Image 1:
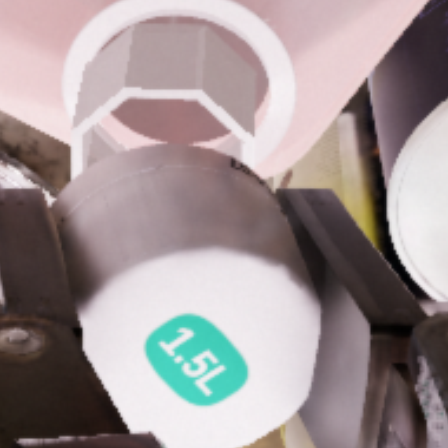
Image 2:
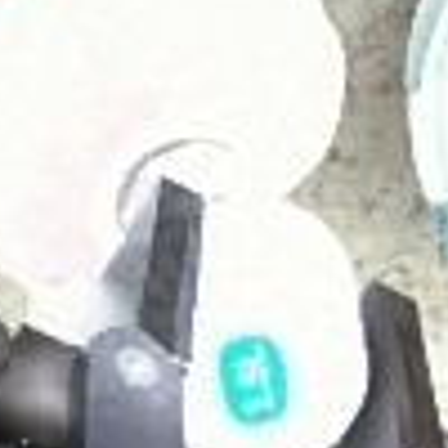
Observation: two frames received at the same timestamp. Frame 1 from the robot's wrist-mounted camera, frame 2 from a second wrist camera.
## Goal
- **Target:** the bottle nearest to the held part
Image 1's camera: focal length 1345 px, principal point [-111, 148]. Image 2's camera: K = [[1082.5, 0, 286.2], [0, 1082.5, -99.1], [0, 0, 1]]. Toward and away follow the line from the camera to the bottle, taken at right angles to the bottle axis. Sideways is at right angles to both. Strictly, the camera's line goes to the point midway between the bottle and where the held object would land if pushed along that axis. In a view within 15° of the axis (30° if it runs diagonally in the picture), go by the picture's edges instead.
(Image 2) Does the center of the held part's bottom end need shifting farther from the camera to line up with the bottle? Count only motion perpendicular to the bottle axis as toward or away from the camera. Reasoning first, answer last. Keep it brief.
Image 2: leading end at [246, 294], bottle at [218, 258]
Image 1: leading end at [160, 251], bottle at [160, 166]
Let g be the gap along the axis, d the offset away from image 2's camera, and s the offset to the right in image 2
s ≈ 1.4 mm
In image 2 it looks 6.5 mm out along the axis: 0.55 g + 0.84 d - 0.01 s = 6.5
In image 1 it looks 10.6 mm out along the axis: 0.55 g - 0.5 d + 0.67 s = 10.6
Solving: g = 15.4 mm, d = -2.3 mm
Answer: yes
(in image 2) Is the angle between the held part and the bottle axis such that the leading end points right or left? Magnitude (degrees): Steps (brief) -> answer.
Leading end at [246, 294]
20 mm back along its center line: [252, 375]
If it were straight, that would be at [288, 375]
The difference has a component of 32.2 px left
At about 7.81 px/mm, that's 32.2 / 7.81 = 4.1 mm
Its rear end leans asin(4.1 / 20) = 12° that way, so its leading end points right
Answer: 12° right
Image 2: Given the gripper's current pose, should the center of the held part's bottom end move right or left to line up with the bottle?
left
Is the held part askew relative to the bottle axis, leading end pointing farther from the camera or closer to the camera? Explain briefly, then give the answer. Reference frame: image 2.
Leading end at [246, 294]
20 mm back along its center line: [252, 375]
If it were straight, that would be at [288, 375]
The difference has a component of 16.2 px closer to the camera
At about 6.32 px/mm, that's 16.2 / 6.32 = 2.6 mm
Its rear end leans asin(2.6 / 20) = 7° that way, so its leading end points farther from the camera
Answer: farther
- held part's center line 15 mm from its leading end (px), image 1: [183, 321]
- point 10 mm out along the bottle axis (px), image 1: [156, 209]
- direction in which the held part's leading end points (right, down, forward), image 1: [0.00, -0.47, 0.88]
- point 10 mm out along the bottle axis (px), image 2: [234, 291]
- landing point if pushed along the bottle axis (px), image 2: [220, 242]
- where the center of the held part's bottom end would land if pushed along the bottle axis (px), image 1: [167, 182]
